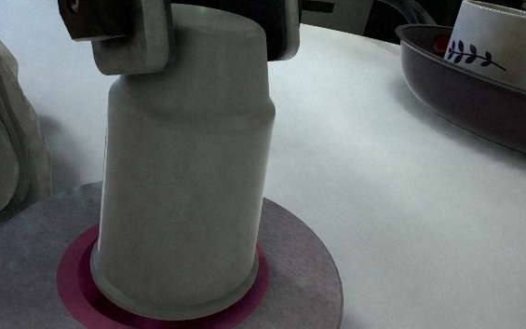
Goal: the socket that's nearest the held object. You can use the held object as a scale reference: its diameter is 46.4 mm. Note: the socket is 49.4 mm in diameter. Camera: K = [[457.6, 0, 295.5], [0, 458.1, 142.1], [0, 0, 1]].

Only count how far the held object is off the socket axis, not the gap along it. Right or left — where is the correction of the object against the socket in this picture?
Left
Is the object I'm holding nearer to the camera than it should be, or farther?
It's nearer than it should be.
